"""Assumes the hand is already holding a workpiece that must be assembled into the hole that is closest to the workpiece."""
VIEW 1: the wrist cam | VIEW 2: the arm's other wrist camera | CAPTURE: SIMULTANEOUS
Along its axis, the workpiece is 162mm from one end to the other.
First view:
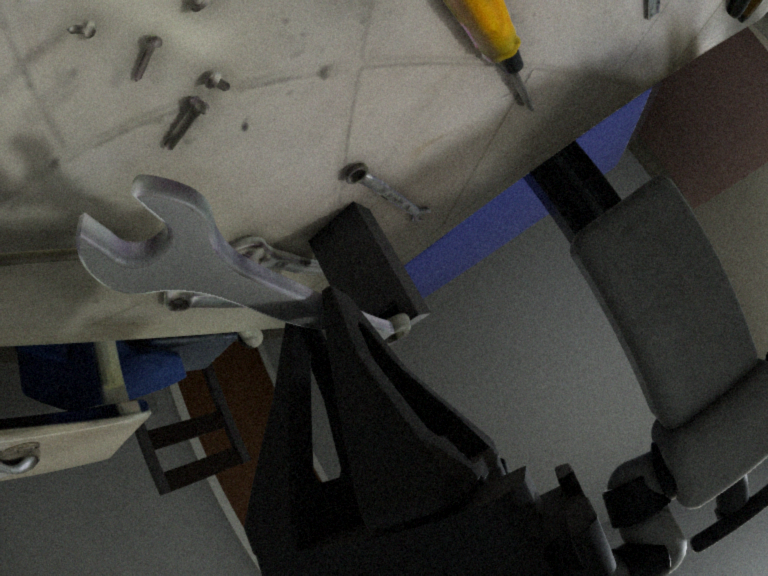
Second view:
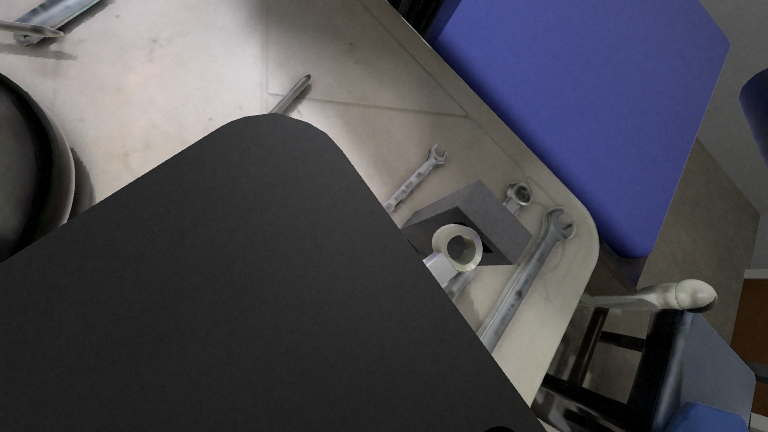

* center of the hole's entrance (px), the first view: (381, 317)
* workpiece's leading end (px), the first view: (398, 334)
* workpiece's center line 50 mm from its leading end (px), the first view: (356, 318)
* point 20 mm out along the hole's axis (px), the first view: (365, 318)
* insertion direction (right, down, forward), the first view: [0.45, 0.03, 0.89]
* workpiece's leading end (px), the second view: (474, 233)
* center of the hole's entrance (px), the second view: (472, 237)
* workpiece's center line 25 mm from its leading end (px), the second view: (436, 264)
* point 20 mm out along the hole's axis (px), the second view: (452, 264)
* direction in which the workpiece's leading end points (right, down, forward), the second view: [0.79, -0.58, 0.19]
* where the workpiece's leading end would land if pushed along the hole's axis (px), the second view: (481, 224)
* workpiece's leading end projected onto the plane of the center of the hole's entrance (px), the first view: (403, 333)

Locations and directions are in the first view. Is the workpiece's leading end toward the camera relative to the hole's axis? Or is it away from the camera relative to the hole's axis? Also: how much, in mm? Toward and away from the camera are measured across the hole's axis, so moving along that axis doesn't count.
toward, 12.0 mm

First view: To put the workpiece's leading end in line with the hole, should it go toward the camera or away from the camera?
away

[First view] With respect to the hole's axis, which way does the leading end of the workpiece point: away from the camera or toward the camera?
away

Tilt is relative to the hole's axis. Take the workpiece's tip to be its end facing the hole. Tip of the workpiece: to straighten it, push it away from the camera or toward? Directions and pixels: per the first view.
Toward

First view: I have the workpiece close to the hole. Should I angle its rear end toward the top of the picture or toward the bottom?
Bottom

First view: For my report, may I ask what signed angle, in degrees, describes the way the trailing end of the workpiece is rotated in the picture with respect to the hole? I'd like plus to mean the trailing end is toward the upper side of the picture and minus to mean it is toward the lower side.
+13°

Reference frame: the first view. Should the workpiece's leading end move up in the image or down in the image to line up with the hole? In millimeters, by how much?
up, 11.6 mm

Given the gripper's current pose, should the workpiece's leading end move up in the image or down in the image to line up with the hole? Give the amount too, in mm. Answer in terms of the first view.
up, 11.6 mm
